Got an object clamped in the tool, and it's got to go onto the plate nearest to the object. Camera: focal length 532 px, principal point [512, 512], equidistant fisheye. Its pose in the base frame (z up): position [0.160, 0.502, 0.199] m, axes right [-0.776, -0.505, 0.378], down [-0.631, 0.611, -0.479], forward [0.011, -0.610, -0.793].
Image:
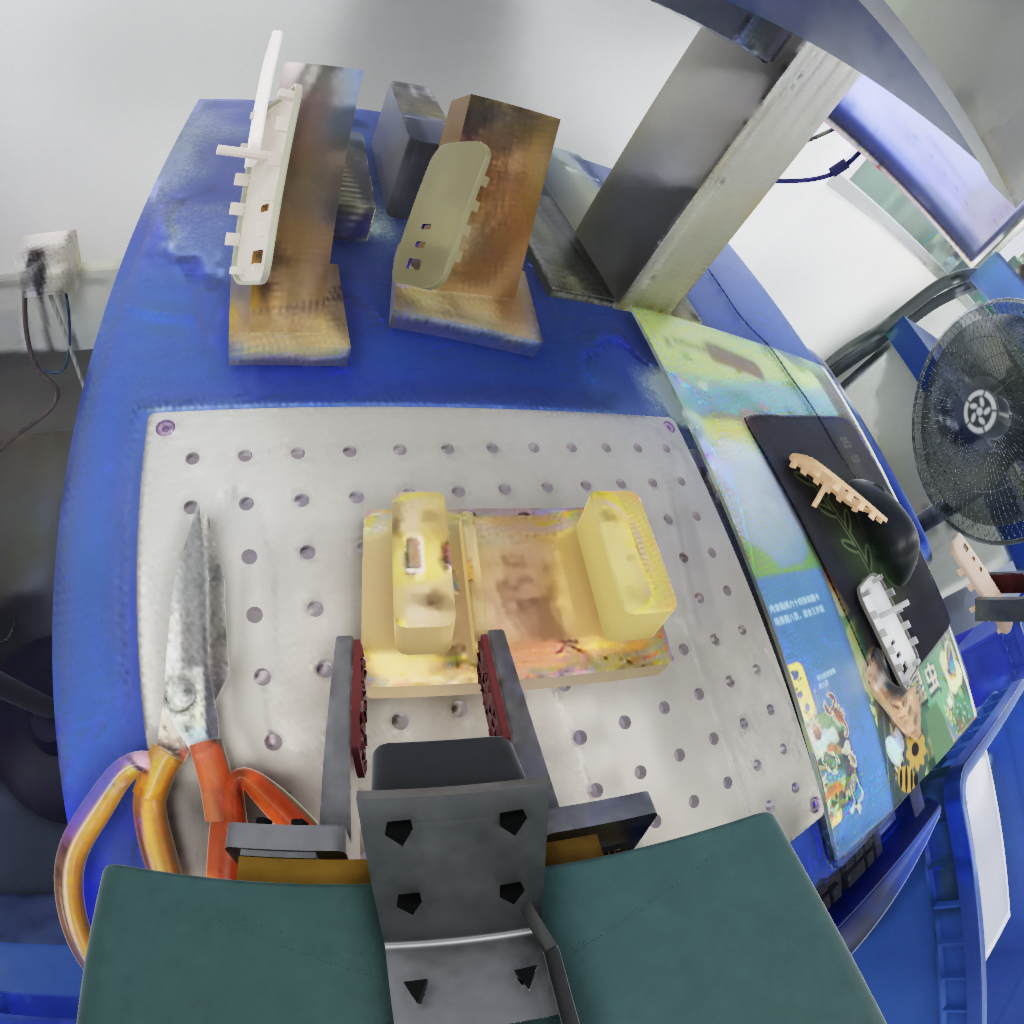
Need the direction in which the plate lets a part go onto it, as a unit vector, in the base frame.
[0.00, 0.00, -1.00]
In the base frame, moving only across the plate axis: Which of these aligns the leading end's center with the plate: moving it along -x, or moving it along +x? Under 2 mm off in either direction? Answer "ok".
-x
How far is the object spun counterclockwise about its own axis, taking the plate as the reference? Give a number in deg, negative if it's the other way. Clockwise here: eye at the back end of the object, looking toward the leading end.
-10.8
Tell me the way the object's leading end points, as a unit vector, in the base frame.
[-0.27, 0.01, -0.96]
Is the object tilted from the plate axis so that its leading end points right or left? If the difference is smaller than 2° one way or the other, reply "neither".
right
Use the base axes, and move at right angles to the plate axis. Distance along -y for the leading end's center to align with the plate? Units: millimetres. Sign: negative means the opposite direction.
-6
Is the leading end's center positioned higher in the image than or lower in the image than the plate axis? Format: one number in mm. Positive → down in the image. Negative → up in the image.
-18
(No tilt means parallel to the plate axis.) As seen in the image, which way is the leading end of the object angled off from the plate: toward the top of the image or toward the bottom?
bottom
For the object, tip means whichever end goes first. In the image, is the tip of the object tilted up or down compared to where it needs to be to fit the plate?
down
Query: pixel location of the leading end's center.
[508, 601]
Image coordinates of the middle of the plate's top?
[528, 663]
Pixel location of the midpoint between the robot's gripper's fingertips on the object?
[421, 654]
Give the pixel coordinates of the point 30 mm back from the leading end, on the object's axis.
[522, 557]
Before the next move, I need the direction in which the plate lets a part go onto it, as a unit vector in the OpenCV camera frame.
[-0.38, 0.48, 0.79]
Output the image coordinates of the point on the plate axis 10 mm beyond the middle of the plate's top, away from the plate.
[539, 657]
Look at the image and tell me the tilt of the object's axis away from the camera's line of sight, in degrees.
31.8°
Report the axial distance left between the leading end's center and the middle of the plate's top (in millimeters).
21 mm
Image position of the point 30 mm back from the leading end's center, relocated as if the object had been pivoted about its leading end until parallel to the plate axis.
[541, 571]
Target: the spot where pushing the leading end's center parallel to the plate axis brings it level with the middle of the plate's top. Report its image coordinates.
[490, 617]
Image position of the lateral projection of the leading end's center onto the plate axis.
[550, 650]
